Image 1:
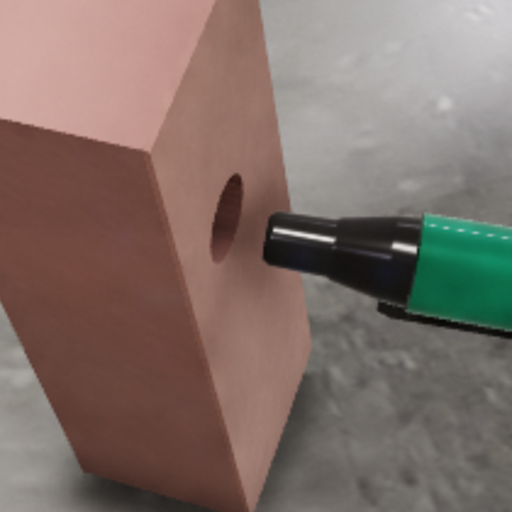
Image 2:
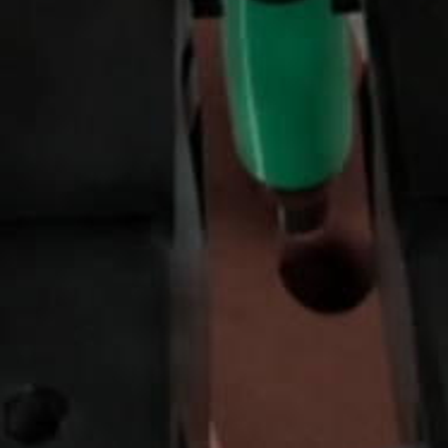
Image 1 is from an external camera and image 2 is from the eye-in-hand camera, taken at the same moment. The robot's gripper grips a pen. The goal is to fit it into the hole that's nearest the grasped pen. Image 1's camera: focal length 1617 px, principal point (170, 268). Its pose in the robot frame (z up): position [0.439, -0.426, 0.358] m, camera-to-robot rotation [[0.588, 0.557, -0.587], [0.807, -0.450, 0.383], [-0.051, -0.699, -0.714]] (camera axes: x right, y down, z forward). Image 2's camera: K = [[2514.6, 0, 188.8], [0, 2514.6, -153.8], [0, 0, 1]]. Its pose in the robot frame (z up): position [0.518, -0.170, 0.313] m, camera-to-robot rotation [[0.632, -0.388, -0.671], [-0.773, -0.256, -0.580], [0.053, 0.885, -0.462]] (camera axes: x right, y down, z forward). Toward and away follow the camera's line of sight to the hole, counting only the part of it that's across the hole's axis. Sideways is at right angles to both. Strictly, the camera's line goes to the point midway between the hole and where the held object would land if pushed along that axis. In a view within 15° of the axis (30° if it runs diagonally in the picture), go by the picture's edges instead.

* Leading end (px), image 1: (265, 236)
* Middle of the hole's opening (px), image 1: (227, 218)
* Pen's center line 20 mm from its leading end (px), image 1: (435, 266)
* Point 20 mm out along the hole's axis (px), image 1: (396, 259)
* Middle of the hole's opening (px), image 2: (327, 265)
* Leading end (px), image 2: (299, 210)
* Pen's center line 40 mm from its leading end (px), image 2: (284, 26)
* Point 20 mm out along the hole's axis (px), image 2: (362, 200)
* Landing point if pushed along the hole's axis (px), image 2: (294, 221)
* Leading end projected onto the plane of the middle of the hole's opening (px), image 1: (237, 230)
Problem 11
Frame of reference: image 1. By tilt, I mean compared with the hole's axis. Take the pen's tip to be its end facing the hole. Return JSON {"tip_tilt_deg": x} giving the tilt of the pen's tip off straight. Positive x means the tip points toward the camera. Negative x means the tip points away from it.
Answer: {"tip_tilt_deg": 11.7}
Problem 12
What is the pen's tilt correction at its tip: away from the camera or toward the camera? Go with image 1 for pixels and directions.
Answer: The tip needs 11.7° away from the camera.
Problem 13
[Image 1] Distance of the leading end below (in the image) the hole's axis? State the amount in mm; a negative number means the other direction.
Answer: 1
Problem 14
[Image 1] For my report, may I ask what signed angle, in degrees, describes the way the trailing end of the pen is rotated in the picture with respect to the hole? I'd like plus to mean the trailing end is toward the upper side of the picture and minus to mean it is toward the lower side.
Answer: +3.6°
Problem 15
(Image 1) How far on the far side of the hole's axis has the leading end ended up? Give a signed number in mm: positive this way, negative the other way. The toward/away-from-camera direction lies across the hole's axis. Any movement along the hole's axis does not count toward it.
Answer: 6
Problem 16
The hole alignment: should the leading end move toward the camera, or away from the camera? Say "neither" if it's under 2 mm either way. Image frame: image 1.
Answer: Toward
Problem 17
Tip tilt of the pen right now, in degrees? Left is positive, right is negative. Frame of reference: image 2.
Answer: -12.2°
